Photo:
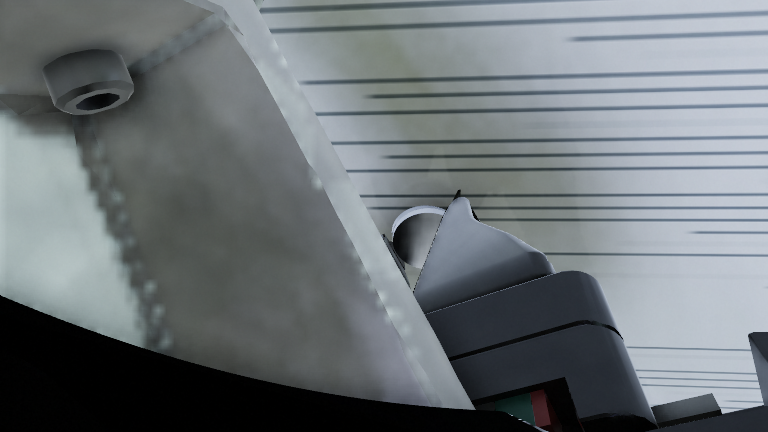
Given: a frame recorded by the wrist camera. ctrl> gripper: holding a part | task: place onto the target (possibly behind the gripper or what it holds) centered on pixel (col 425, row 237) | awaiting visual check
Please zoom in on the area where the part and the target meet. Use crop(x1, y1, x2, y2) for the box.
crop(360, 160, 510, 310)
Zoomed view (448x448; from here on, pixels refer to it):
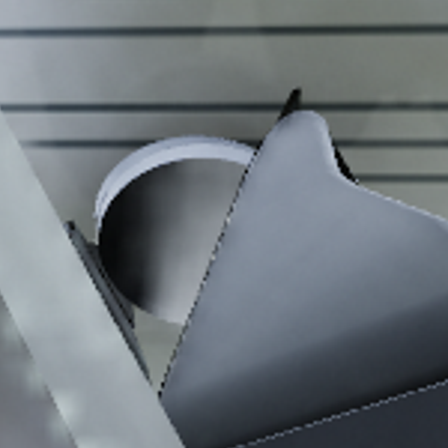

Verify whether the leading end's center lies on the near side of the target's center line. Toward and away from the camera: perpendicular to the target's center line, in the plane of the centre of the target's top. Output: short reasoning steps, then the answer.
Leading end at x=203, y=225, target at x=196, y=230
Gap along the axis ≈ 2.0 mm
Pushed straight on, it lands at x=203, y=211
Its miss has a component of 19.2 px to the near side
Scale that way ≈ 7.86 px/mm
Offset = 19.2 / 7.86 = 2.4 mm
=> Yes

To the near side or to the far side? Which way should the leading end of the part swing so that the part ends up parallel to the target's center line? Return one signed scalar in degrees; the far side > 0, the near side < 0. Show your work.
Leading end at x=203, y=225
10 mm back along its center line: x=202, y=290
If it were straight, that would be at x=201, y=298
The difference has a component of 7.1 px to the near side
At about 8.11 px/mm, that's 7.1 / 8.11 = 0.9 mm
Its tail end leans asin(0.9 / 10) = 5° that way, so its leading end points to the far side
=> -5

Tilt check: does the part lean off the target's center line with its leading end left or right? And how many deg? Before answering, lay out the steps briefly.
Leading end at x=203, y=225
10 mm back along its center line: x=202, y=290
If it were straight, that would be at x=201, y=298
The difference has a component of 0.9 px right
At about 11.17 px/mm, that's 0.9 / 11.17 = 0.1 mm
Its tail end leans asin(0.1 / 10) = 1° that way, so its leading end points left
=> Left, 1 degree

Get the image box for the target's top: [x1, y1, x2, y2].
[95, 150, 300, 305]

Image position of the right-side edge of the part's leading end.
x=307, y=227

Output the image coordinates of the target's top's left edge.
x=93, y=228

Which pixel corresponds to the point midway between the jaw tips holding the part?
x=202, y=221

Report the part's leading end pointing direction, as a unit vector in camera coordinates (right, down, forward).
[0.07, -0.56, 0.83]

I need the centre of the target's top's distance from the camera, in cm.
15.2 cm

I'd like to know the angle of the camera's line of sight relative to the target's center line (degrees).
41 degrees
